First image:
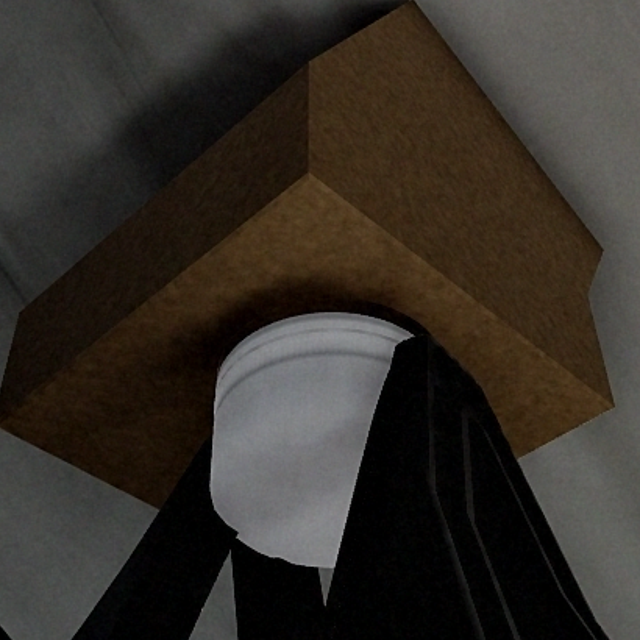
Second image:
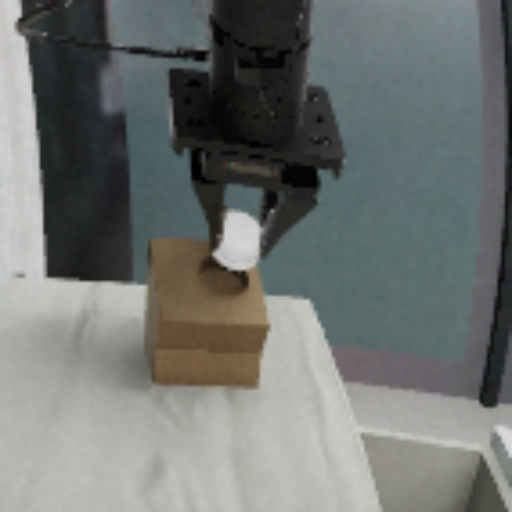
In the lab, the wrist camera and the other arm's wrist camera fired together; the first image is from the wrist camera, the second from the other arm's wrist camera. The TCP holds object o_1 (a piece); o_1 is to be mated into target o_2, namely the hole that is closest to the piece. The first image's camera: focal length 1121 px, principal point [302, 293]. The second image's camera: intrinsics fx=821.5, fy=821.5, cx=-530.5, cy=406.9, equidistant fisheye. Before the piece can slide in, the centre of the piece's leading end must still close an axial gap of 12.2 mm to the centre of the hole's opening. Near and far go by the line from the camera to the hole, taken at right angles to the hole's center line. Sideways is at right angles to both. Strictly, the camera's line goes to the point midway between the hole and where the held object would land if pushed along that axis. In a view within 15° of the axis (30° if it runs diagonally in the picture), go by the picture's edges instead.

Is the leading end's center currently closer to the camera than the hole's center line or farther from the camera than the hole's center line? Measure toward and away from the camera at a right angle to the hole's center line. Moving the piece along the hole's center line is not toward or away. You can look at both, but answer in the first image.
Closer

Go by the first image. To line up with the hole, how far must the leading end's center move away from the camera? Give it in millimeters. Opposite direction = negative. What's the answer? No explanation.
+12

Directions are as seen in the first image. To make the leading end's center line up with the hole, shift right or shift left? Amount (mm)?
0 mm

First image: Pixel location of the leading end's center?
[330, 389]

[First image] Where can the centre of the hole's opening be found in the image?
[331, 377]

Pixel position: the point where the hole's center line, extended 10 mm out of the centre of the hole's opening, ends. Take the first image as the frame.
[332, 428]

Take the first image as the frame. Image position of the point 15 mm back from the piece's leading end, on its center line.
[332, 476]

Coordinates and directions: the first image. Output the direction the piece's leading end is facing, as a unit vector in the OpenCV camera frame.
[0.00, -0.71, 0.70]

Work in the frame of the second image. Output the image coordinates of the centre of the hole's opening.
[223, 275]

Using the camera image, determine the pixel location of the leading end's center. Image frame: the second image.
[234, 251]

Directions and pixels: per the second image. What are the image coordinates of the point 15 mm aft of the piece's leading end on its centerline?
[238, 234]

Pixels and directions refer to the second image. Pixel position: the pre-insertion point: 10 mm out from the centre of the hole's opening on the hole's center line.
[225, 264]

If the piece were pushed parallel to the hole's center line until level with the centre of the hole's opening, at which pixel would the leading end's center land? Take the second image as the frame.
[232, 266]

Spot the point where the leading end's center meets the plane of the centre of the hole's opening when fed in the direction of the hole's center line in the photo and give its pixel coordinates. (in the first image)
[328, 327]

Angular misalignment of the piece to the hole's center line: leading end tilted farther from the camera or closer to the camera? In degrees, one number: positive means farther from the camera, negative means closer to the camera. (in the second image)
0
